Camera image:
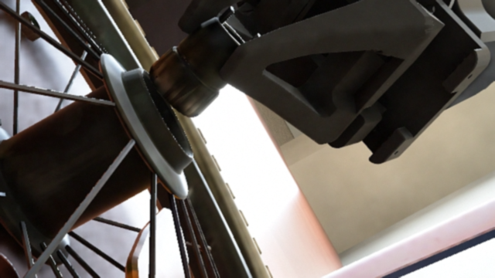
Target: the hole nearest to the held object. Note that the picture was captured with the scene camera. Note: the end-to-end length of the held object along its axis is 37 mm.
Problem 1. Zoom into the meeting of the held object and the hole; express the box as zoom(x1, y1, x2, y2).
zoom(90, 0, 310, 220)
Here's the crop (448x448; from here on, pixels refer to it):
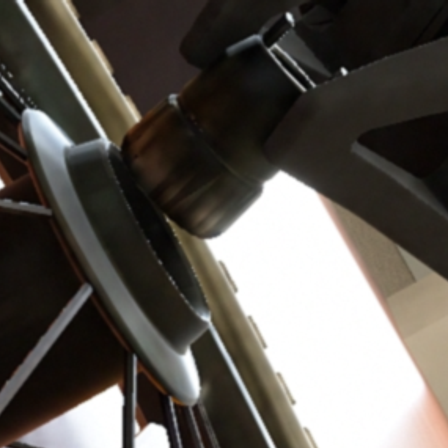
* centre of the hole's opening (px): [158, 231]
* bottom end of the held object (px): [163, 194]
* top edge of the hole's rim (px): [109, 145]
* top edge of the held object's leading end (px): [118, 145]
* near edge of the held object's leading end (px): [149, 204]
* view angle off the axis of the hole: 82 degrees
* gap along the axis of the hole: 5 mm
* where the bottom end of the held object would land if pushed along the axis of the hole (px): [139, 207]
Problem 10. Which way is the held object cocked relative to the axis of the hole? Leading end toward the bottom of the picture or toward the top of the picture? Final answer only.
down
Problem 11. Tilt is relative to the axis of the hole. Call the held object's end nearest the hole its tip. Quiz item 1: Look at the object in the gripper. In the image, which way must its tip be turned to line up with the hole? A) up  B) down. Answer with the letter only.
A
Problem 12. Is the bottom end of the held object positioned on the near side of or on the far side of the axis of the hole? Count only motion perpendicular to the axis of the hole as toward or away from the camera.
near side
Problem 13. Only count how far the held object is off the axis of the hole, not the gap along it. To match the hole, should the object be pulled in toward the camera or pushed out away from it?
Pushed out
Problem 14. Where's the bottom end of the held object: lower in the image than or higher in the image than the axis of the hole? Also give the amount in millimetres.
higher, 5 mm
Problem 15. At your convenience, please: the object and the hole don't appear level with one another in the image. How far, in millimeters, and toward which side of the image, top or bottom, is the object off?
Toward the top, 5 mm
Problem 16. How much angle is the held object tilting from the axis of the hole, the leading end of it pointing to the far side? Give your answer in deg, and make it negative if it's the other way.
8
